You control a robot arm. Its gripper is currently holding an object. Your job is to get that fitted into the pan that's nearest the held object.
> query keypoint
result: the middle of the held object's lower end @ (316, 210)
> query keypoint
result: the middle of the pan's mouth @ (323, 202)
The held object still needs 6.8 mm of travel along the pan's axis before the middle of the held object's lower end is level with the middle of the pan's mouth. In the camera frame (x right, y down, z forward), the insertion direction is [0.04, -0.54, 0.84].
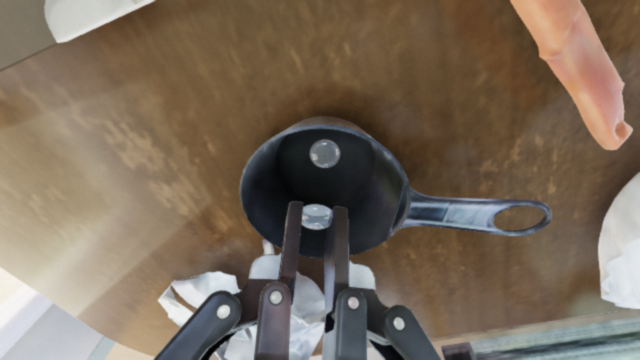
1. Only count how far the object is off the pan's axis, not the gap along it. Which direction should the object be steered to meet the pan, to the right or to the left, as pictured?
It should be steered to the right.
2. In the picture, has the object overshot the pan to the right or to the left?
It has overshot to the left.
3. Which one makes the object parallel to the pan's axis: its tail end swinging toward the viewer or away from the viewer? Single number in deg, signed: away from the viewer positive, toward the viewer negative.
-24
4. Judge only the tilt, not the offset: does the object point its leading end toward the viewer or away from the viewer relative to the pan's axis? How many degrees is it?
24° toward
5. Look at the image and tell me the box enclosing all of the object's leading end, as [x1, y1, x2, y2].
[299, 202, 333, 218]
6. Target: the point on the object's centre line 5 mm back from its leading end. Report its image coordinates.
(315, 219)
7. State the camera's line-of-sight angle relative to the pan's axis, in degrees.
37
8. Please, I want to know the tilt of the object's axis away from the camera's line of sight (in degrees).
63
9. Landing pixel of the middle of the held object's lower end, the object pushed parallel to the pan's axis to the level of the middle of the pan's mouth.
(317, 202)
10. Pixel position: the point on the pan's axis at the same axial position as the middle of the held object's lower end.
(323, 210)
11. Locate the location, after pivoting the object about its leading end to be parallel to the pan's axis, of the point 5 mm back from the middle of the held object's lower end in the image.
(315, 217)
